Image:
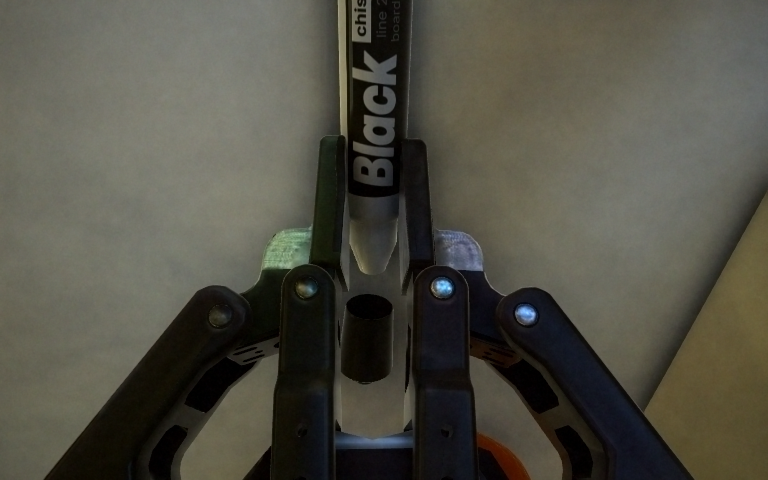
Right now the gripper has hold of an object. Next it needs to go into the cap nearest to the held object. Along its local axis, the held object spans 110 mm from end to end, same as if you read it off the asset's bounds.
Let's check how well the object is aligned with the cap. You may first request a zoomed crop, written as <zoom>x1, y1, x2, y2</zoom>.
<zoom>240, 90, 510, 360</zoom>
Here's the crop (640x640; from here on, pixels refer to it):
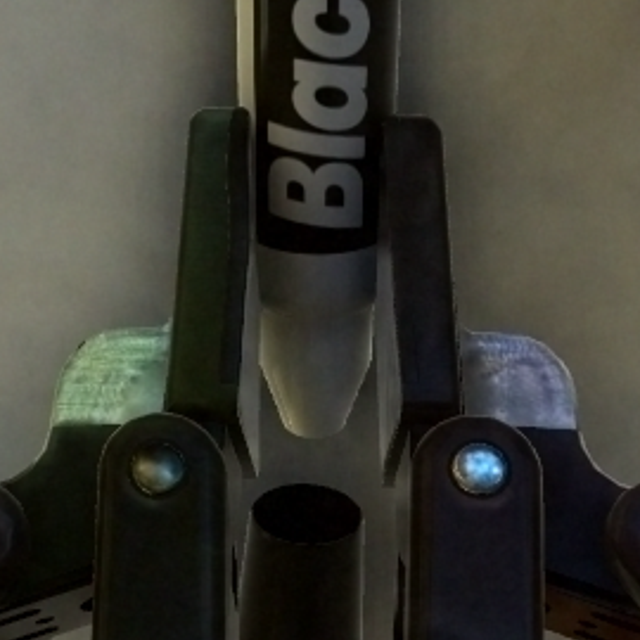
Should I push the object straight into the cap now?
Not yet. Swing the object's tail end 3° right and 3° to the far side, pivoting on its leading end. Then guide it straight in.
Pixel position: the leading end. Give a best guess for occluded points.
(314, 421)
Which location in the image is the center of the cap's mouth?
(306, 513)
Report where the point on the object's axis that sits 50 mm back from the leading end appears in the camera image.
(317, 39)
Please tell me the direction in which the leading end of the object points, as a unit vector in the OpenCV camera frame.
[-0.02, 0.87, 0.49]
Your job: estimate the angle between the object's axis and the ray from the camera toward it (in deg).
58°
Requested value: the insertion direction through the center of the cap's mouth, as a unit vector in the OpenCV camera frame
[-0.07, 0.90, 0.44]
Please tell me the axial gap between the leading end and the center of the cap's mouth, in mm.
15 mm
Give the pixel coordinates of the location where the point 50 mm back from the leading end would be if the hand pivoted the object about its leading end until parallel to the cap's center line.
(342, 34)
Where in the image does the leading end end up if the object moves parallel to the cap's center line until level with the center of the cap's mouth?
(307, 514)
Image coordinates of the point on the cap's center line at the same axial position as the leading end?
(313, 419)
